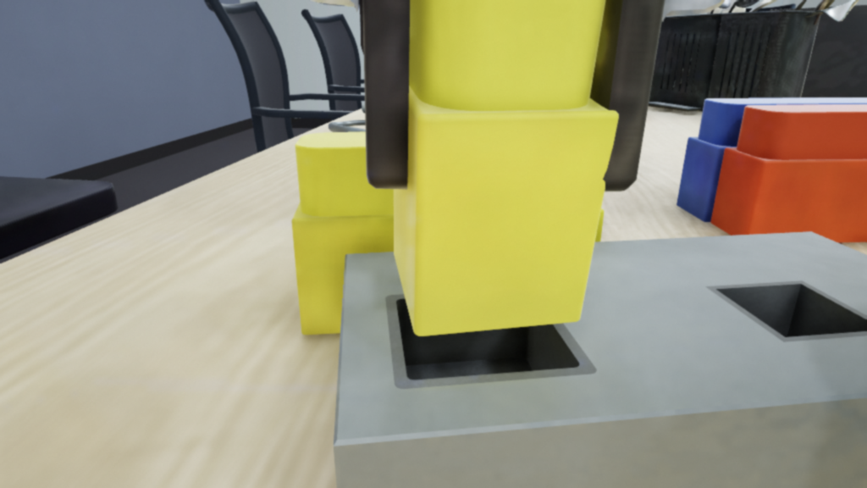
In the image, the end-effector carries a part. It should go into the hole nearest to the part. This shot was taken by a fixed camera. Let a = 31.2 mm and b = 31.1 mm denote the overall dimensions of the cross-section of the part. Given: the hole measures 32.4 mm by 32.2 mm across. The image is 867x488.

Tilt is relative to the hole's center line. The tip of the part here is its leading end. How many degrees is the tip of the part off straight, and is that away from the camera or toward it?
7°, away from the camera
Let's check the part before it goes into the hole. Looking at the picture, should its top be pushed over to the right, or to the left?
Left
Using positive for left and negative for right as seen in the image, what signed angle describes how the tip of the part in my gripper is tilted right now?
2°
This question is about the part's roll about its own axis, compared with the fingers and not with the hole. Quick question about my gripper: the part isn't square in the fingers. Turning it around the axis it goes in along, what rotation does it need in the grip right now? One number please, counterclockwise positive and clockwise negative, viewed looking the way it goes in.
-7°
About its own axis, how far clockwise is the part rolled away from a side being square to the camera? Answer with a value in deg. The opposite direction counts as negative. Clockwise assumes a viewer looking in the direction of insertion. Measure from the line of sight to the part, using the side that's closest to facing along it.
-17
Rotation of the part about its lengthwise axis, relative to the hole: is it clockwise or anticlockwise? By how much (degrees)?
3 degrees anticlockwise
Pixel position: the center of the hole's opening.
(478, 329)
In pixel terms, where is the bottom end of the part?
(478, 283)
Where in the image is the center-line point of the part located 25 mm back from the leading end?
(487, 166)
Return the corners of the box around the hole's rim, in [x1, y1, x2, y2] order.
[395, 291, 582, 380]
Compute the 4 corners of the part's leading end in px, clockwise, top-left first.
(393, 251), (525, 243), (582, 322), (414, 337)
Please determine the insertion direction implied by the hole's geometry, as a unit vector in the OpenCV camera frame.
[0.00, 0.94, 0.35]
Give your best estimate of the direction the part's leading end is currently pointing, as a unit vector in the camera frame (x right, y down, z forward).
[-0.03, 0.88, 0.47]
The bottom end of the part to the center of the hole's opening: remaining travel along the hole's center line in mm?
10 mm
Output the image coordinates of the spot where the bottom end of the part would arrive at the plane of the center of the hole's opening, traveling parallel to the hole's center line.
(477, 327)
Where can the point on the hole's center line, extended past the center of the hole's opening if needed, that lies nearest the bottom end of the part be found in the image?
(479, 284)
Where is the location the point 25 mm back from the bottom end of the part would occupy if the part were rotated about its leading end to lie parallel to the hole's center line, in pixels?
(482, 161)
